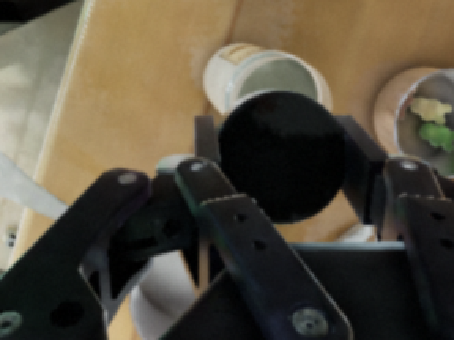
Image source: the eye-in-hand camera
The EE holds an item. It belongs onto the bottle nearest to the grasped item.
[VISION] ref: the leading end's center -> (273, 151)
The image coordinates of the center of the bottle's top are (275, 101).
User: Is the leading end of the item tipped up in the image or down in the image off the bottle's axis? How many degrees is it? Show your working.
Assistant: Leading end at (273, 151)
10 mm back along its center line: (279, 156)
If it were straight, that would be at (282, 160)
The difference has a component of 3.1 px up in the image
At about 2.88 px/mm, that's 3.1 / 2.88 = 1.1 mm
Its back end leans asin(1.1 / 10) = 6° that way, so its leading end points down in the image
=> down, 6°

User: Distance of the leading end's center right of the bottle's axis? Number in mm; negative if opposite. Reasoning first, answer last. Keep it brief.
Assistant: Leading end at (273, 151), bottle at (275, 101)
Gap along the axis ≈ 36.0 mm
Pushed straight on, it lands at (250, 127)
Its miss has a component of 24.6 px left
Scale that way ≈ 2.25 px/mm
Offset = 24.6 / 2.25 = 10.9 mm
=> -10.9

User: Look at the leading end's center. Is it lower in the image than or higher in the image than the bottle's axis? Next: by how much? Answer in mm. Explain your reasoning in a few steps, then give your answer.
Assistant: Leading end at (273, 151), bottle at (275, 101)
Gap along the axis ≈ 36.0 mm
Pushed straight on, it lands at (250, 127)
Its miss has a component of 25.7 px down in the image
Scale that way ≈ 2.25 px/mm
Offset = 25.7 / 2.25 = 11.4 mm
=> lower, 11.4 mm
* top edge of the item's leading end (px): (273, 88)
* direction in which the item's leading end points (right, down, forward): [0.00, -0.01, 1.00]
